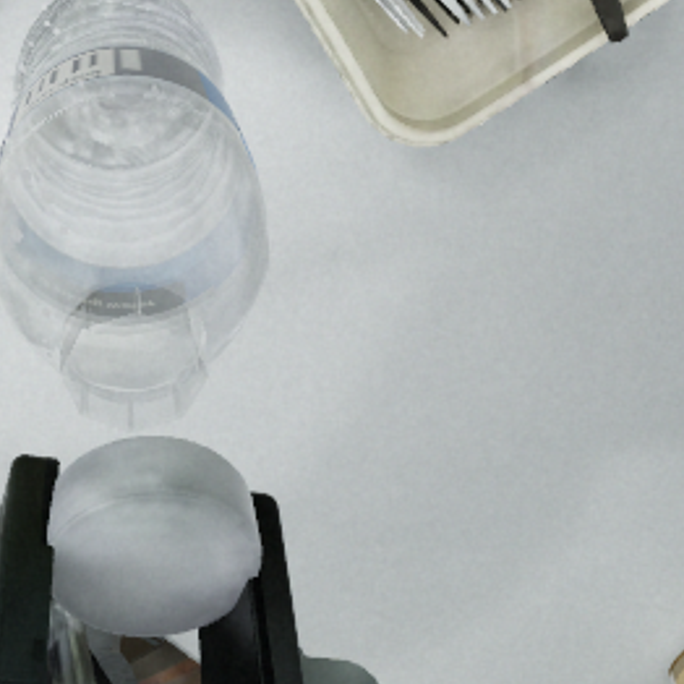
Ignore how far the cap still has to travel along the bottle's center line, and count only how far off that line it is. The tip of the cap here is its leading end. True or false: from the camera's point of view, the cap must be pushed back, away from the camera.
False
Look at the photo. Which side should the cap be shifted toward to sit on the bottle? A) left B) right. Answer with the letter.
A
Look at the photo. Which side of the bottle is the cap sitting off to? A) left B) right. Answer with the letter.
B
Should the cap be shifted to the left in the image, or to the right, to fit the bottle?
It should be shifted to the left.
